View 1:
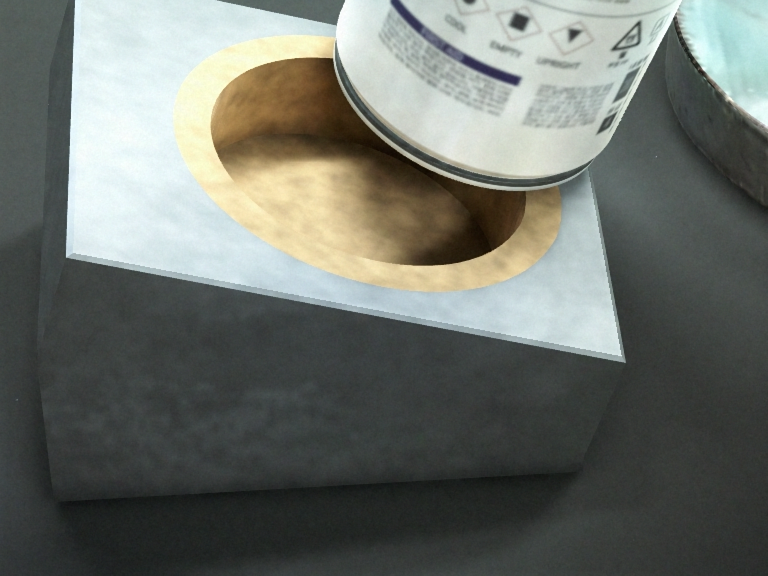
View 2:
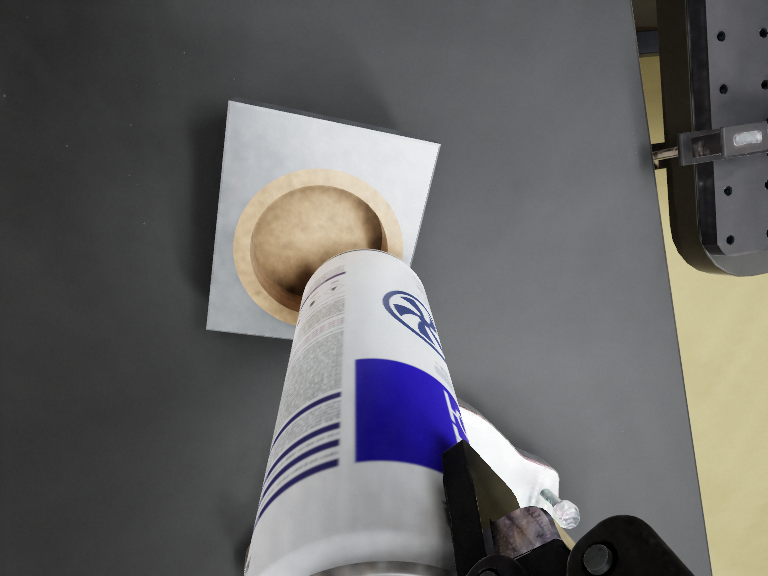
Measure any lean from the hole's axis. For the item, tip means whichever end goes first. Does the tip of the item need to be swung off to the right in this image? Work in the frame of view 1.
Yes.
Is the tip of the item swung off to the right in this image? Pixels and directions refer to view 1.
No.
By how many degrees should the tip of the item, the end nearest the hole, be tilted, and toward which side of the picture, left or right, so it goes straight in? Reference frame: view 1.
3° to the right
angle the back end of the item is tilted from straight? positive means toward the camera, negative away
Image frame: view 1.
+4°
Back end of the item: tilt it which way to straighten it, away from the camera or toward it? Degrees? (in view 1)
Away from the camera, 4°
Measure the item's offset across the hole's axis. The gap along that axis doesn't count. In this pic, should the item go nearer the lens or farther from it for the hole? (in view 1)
Nearer
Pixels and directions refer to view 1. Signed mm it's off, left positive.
-14 mm
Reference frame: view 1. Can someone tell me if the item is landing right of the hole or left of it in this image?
It's landing right of it.
